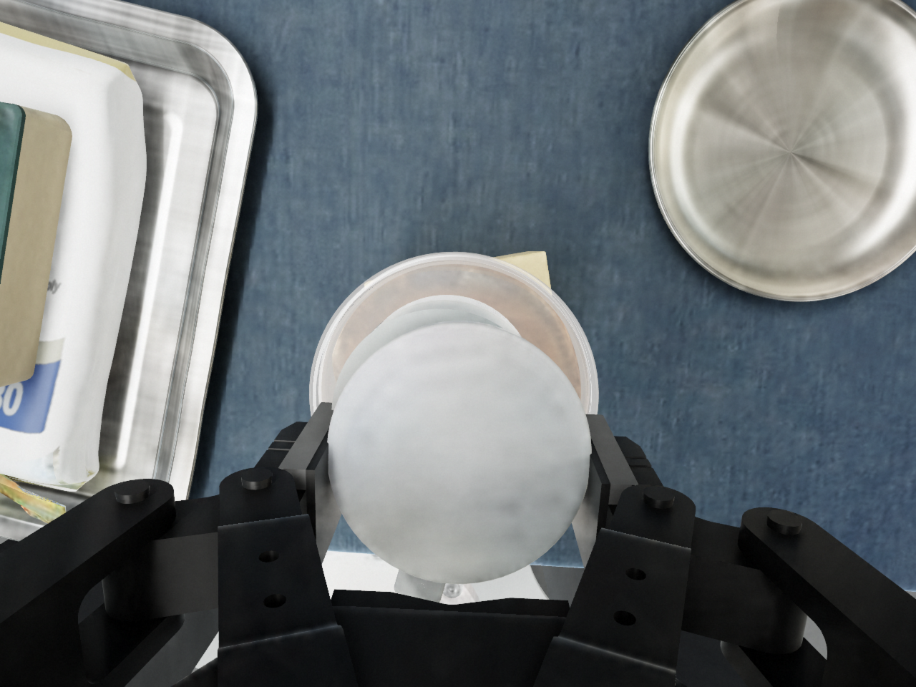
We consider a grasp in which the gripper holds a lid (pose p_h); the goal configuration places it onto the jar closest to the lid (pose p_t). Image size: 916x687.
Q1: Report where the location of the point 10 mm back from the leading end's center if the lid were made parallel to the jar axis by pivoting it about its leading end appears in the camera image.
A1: (458, 459)

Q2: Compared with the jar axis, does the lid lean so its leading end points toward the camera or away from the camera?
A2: Away

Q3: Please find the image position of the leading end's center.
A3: (459, 444)

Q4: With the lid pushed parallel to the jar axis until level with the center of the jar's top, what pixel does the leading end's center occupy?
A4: (459, 435)

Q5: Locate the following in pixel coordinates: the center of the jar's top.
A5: (440, 418)

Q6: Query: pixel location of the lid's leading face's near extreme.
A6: (473, 321)

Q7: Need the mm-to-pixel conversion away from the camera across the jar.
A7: 4.4

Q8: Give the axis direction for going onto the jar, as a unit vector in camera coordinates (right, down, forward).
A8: [0.02, -0.14, 0.99]

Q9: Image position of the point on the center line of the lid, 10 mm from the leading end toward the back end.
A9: (458, 455)

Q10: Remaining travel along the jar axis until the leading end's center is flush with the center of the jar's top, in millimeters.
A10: Can't tell exactly from nearly end-on: about 0 to 16 mm. A look from the side would settle it.

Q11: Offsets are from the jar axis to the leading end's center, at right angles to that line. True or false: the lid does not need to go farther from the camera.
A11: True

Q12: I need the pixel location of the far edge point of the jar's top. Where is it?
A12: (428, 522)

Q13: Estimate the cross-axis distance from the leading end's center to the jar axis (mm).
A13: 6 mm
